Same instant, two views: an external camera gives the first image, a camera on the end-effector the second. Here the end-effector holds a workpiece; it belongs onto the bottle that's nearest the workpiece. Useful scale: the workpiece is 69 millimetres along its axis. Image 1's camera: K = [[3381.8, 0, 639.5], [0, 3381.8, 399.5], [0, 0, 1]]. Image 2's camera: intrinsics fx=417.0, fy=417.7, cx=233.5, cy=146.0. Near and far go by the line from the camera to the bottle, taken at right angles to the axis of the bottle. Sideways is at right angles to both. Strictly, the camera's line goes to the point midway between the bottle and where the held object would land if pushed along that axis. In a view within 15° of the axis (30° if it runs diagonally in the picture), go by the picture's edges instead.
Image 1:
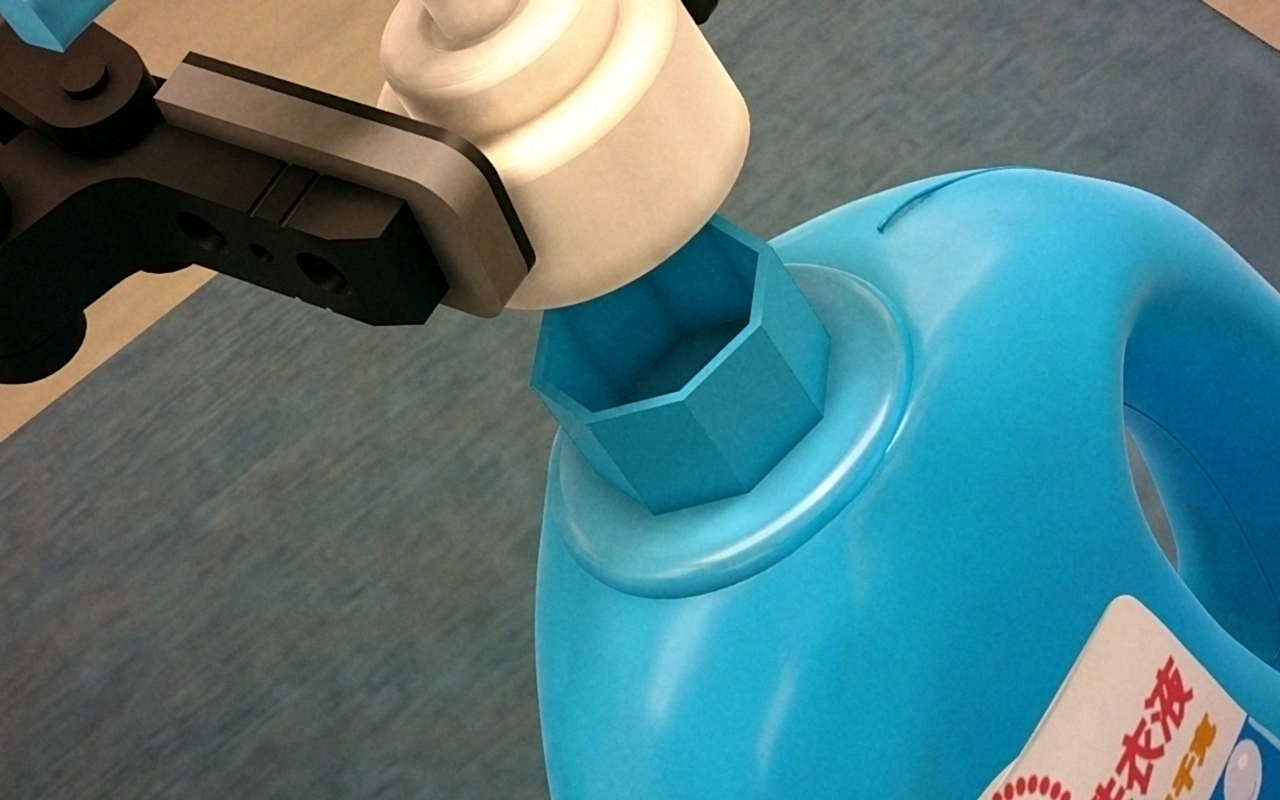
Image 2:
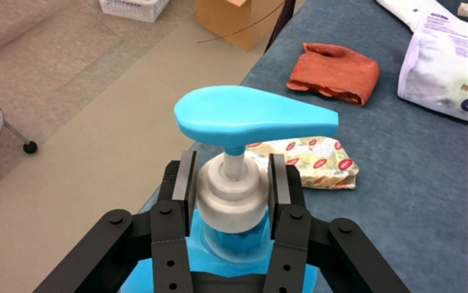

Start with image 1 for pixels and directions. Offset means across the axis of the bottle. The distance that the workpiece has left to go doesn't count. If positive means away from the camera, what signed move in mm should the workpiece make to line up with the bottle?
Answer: -5 mm

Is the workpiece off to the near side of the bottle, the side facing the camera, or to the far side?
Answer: far

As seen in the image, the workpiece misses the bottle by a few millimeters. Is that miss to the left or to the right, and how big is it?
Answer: To the right, 4 mm

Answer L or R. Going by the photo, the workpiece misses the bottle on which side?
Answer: R

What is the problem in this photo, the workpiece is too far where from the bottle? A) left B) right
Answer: B
